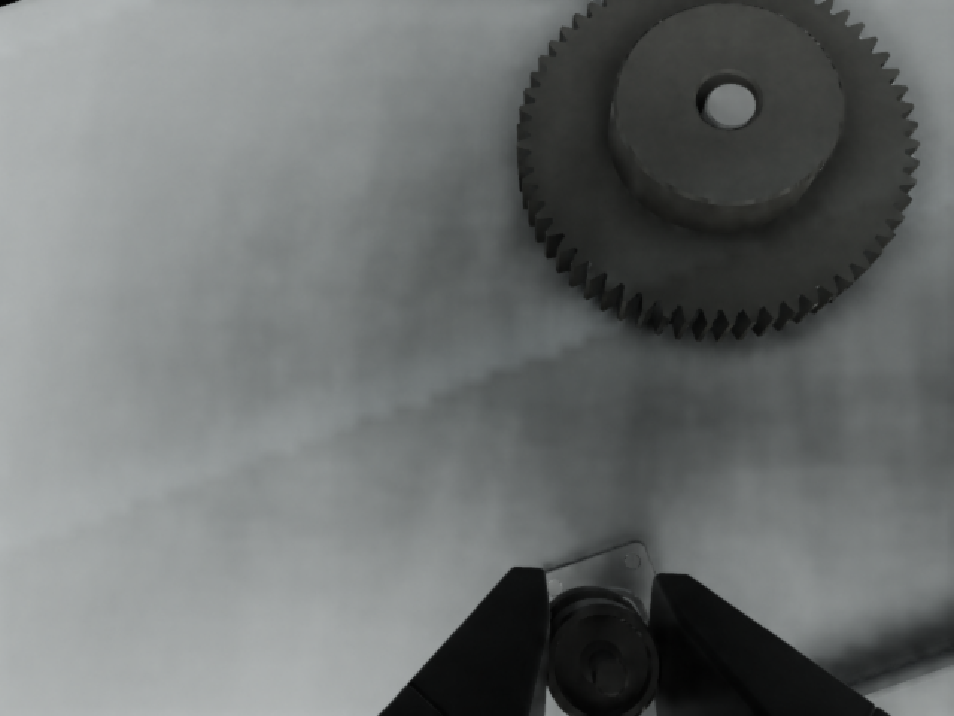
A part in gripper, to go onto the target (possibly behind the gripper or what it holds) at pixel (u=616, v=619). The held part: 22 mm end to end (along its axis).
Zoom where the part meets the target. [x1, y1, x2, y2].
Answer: [500, 516, 700, 716]
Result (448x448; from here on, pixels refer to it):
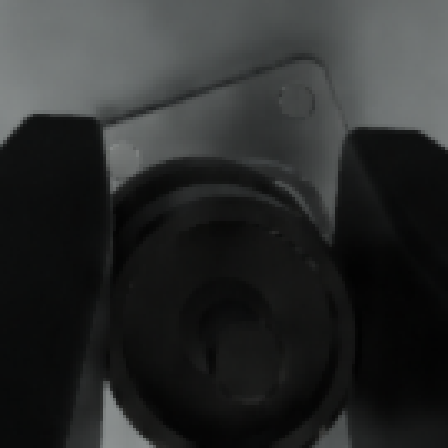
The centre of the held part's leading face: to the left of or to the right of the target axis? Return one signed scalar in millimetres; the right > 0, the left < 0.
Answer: -3.7
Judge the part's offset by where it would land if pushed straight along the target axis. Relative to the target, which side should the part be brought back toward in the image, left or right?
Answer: Right
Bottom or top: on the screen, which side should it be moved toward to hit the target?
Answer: top
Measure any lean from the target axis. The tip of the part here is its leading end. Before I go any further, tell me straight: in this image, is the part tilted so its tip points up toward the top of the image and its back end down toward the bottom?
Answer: Yes
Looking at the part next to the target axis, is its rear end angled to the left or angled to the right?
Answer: right
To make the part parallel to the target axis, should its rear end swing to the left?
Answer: yes
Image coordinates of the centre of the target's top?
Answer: [261, 231]
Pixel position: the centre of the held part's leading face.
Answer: [200, 285]
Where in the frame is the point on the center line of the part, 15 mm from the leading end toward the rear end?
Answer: [230, 334]
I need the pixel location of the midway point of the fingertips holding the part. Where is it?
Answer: [191, 211]
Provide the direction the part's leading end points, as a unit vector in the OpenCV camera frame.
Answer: [0.03, 0.16, 0.99]
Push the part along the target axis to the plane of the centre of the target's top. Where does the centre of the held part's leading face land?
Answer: [200, 284]
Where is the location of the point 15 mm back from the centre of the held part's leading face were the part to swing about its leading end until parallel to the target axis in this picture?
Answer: [216, 304]
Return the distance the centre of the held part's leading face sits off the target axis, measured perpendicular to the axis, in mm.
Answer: 4.7
